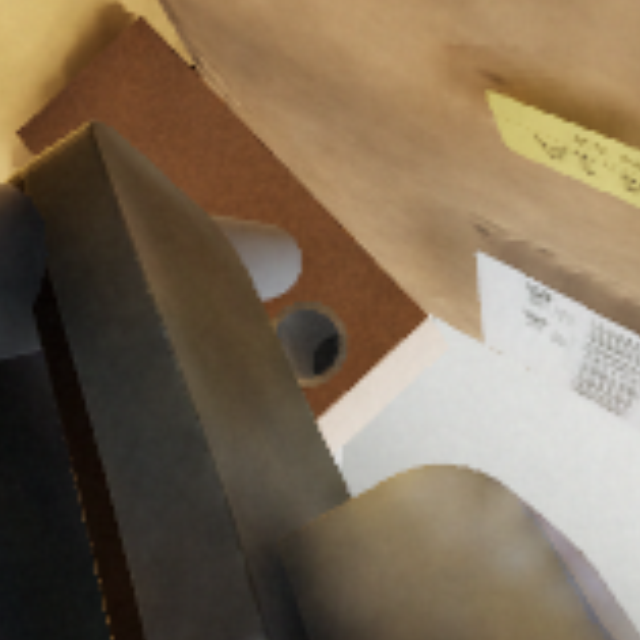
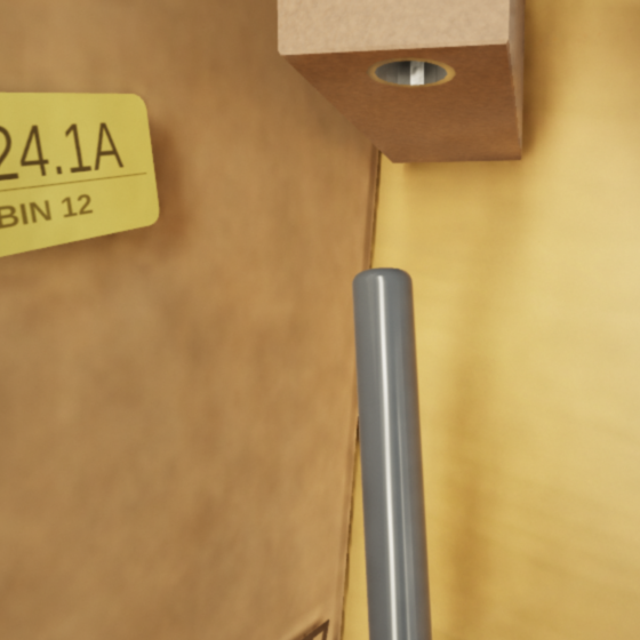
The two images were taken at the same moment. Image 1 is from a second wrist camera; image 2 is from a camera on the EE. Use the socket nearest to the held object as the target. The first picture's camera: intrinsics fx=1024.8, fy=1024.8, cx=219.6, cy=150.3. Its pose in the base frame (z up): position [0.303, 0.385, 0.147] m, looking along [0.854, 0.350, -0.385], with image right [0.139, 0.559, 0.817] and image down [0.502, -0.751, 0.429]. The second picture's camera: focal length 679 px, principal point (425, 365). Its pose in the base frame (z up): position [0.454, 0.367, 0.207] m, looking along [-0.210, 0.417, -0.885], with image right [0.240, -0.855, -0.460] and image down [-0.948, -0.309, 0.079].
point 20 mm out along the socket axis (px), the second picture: (410, 196)
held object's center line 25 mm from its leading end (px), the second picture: (389, 411)
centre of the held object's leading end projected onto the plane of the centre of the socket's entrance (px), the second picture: (382, 85)
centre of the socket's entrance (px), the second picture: (411, 73)
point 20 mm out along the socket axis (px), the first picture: (280, 328)
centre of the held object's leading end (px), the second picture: (381, 272)
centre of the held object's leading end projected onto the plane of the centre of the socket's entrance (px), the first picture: (310, 295)
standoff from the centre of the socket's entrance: 3.26 cm
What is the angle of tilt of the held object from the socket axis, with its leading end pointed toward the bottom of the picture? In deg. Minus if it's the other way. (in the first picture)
-12
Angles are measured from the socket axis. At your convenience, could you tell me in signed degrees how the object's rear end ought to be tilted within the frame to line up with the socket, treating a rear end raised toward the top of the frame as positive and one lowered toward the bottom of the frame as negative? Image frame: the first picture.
+12°
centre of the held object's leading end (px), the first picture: (266, 260)
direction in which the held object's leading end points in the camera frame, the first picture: [0.23, 0.10, 0.97]
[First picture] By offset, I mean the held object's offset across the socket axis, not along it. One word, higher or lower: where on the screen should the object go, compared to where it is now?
lower
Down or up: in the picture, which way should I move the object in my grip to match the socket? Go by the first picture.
down
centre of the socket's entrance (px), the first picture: (306, 343)
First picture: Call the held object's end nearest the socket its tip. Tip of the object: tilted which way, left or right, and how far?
2° to the left
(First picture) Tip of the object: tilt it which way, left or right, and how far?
2° to the right
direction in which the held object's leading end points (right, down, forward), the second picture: [-0.06, -0.99, 0.10]
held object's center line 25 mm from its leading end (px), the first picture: (228, 262)
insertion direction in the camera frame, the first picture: [0.28, 0.29, 0.92]
